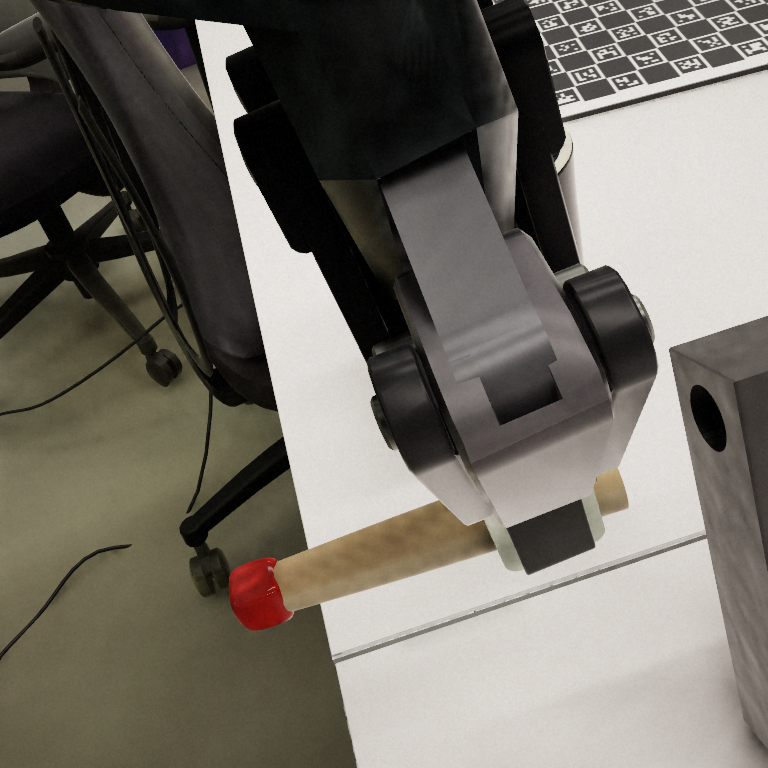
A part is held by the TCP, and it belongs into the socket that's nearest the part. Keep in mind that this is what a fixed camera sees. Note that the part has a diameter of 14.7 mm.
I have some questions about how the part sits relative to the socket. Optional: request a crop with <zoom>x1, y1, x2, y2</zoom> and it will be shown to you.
<zoom>308, 230, 768, 690</zoom>
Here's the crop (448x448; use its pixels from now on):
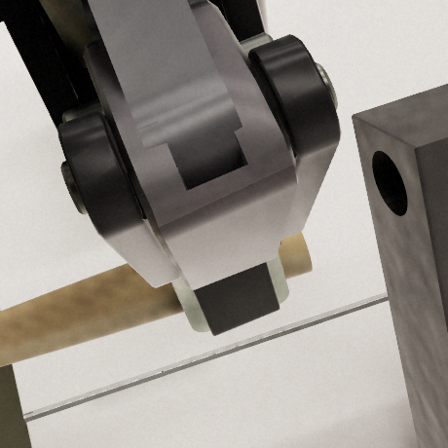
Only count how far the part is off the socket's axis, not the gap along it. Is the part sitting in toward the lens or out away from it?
in
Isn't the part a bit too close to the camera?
Yes
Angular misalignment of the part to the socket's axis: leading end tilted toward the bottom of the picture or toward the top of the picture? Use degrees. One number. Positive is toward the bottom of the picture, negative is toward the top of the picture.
0
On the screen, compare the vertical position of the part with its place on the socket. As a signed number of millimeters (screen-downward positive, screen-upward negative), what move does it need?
-5.1 mm
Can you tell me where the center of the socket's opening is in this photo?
(389, 183)
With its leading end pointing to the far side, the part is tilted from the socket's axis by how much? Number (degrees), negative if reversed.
-6
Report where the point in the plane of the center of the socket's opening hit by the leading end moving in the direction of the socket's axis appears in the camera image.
(415, 199)
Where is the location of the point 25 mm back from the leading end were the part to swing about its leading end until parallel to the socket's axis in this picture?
(187, 275)
